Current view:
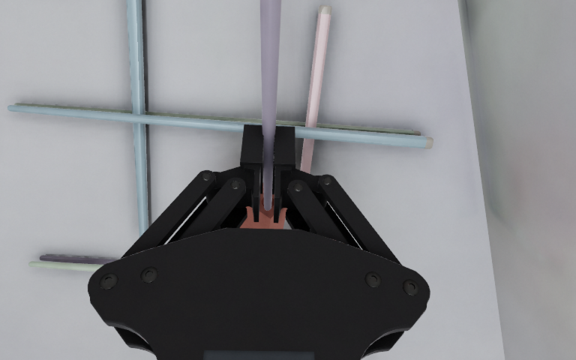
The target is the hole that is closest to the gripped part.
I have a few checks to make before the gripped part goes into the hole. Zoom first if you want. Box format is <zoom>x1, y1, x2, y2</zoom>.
<zoom>230, 150, 330, 250</zoom>
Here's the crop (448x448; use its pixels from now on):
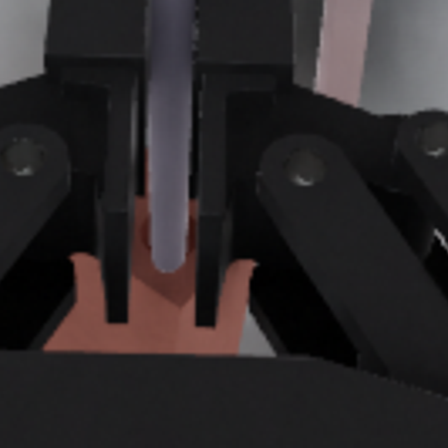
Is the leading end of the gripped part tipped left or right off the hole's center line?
right
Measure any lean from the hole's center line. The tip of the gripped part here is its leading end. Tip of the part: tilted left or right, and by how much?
Right by 4°
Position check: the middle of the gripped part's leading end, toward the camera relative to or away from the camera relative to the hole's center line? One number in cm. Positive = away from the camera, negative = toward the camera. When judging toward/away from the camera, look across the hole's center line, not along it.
-0.54
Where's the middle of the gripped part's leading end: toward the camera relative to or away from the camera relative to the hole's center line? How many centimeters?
toward, 0.54 cm
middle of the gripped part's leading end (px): (168, 263)
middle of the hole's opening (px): (170, 233)
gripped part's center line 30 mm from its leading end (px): (171, 78)
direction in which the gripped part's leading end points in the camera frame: [-0.05, 0.63, 0.78]
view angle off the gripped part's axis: 35°
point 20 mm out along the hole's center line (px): (184, 116)
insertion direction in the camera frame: [-0.11, 0.63, 0.77]
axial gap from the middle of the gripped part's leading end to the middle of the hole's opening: 0.21 cm
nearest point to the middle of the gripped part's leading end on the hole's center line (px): (171, 222)
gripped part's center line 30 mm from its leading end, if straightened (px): (191, 78)
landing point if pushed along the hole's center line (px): (166, 274)
